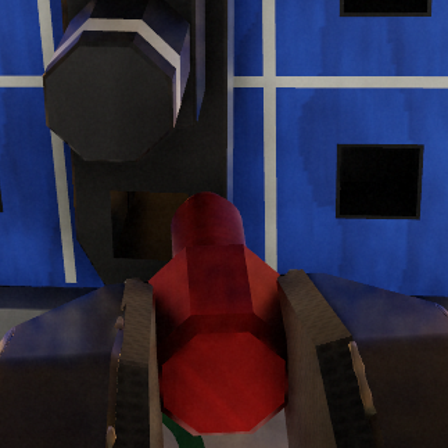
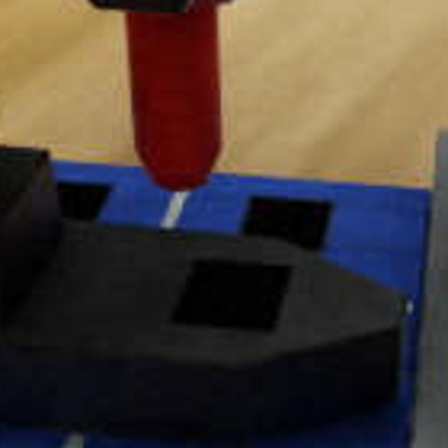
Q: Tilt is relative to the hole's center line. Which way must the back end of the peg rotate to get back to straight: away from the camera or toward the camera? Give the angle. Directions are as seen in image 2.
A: Toward the camera, 8°
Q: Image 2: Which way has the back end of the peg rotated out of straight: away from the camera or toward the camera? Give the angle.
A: Away from the camera, 8°
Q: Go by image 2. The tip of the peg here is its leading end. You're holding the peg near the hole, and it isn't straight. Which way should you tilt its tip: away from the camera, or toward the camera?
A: away
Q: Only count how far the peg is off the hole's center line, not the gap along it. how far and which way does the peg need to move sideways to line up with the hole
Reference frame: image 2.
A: 3.2 mm right
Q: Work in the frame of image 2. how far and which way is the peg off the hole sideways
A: 3.2 mm left
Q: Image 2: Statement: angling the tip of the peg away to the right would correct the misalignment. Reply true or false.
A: true
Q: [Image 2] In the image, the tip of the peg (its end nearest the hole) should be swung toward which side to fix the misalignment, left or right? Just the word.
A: right
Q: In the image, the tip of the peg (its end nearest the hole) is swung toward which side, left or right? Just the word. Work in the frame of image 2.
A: left
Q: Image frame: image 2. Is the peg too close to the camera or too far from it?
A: Too far
